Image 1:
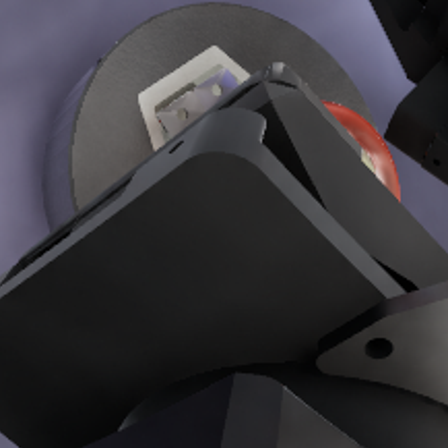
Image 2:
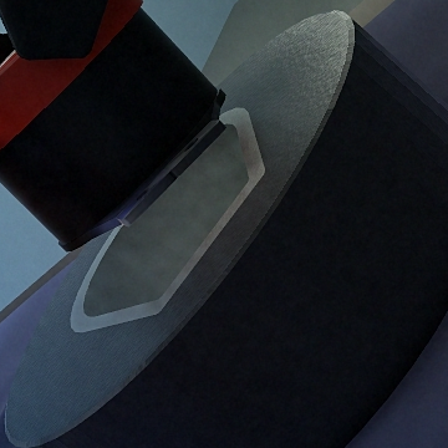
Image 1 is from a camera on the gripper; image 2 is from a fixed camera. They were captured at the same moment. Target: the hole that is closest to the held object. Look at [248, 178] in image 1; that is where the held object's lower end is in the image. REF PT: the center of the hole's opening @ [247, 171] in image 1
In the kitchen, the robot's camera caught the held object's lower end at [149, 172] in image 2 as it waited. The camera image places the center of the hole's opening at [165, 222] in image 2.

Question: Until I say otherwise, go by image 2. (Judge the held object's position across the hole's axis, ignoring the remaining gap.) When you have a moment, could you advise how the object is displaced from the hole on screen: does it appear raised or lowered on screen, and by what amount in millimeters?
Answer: Raised, 6.5 mm
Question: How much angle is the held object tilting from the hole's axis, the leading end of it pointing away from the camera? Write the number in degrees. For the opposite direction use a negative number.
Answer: -3
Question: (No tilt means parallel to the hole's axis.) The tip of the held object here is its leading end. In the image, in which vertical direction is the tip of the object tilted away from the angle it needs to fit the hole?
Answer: Down
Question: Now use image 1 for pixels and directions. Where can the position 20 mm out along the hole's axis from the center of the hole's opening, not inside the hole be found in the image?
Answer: [278, 161]
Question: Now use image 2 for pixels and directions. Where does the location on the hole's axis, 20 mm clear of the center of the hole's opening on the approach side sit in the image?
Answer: [95, 167]
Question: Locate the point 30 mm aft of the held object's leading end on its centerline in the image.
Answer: [53, 73]
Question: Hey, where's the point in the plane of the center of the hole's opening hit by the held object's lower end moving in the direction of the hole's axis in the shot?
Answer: [183, 199]
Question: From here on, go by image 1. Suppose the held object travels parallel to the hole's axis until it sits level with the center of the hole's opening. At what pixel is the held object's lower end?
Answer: [233, 182]
